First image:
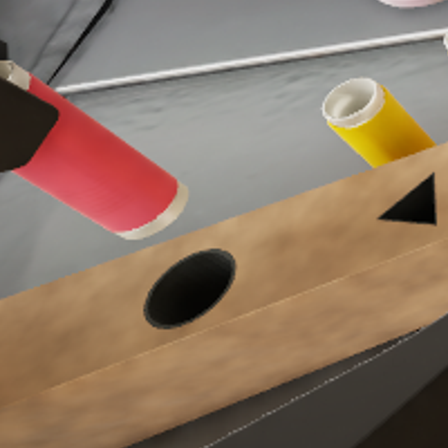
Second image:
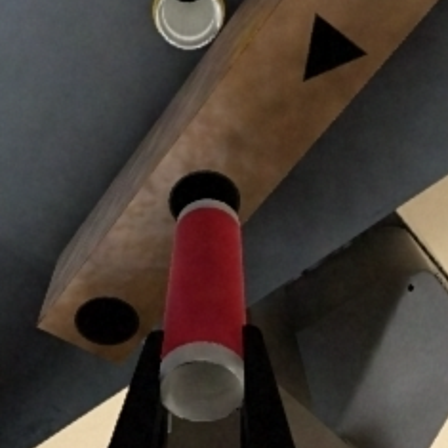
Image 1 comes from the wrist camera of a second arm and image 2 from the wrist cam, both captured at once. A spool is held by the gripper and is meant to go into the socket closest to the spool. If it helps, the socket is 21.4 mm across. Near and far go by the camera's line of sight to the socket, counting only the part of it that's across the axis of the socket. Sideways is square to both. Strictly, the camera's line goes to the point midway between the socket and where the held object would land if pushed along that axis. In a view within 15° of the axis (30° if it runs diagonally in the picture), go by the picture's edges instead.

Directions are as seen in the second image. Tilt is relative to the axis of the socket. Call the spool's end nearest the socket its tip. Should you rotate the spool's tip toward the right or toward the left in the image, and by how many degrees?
Toward the left, 3°

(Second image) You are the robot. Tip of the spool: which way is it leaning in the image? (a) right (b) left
a

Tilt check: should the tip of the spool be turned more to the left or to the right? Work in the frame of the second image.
left

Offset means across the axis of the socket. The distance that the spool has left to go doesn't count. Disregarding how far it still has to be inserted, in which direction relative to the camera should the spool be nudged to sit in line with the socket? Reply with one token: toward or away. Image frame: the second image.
away

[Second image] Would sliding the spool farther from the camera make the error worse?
No

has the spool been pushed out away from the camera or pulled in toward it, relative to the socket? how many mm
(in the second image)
pulled in toward the camera, 10.4 mm
